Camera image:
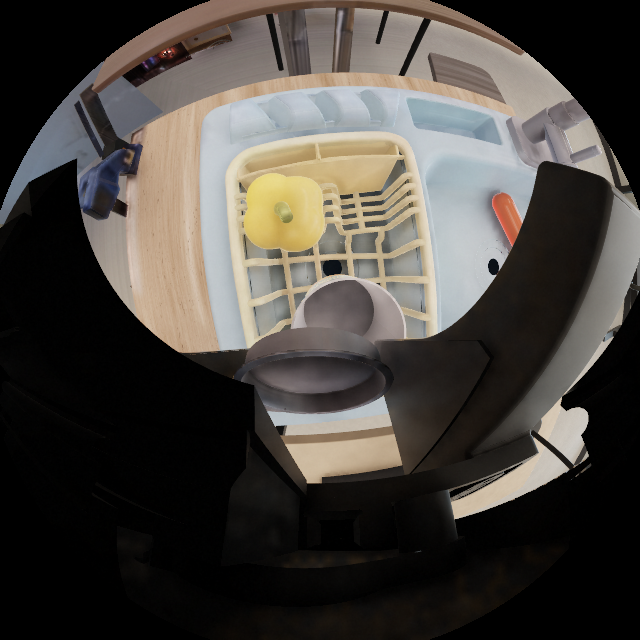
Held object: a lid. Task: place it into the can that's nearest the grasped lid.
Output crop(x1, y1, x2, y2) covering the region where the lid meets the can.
crop(140, 170, 470, 500)
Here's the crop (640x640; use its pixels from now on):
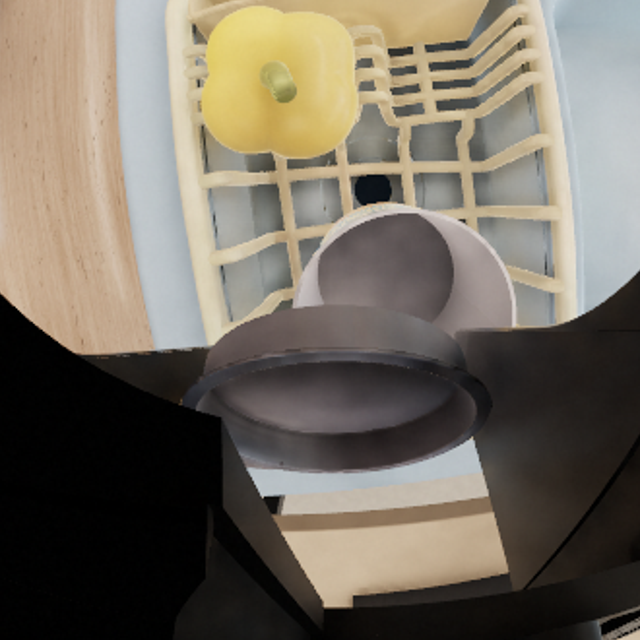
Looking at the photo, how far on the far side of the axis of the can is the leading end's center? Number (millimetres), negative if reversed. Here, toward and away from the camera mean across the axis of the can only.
4.5
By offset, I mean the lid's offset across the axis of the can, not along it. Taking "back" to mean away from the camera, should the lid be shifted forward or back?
forward
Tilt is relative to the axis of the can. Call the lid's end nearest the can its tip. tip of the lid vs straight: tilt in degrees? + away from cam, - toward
-39°
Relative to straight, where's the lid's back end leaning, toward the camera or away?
It's leaning away from the camera.
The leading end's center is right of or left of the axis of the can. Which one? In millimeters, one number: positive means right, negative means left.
-19.5
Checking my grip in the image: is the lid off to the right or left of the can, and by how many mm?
Left, 19.5 mm
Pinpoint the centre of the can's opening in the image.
(407,325)
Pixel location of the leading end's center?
(335,383)
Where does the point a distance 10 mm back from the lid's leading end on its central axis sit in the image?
(336,424)
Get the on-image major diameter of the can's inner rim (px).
219 px
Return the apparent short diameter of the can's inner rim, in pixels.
208 px
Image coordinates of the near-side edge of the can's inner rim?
(391,213)
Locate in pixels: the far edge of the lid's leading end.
(357,430)
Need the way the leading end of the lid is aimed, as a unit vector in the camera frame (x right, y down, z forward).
[-0.03, -0.77, 0.63]
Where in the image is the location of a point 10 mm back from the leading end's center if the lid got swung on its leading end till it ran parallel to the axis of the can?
(334,402)
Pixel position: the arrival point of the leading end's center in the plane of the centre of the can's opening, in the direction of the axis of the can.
(338,352)
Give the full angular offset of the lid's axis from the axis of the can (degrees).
39 degrees
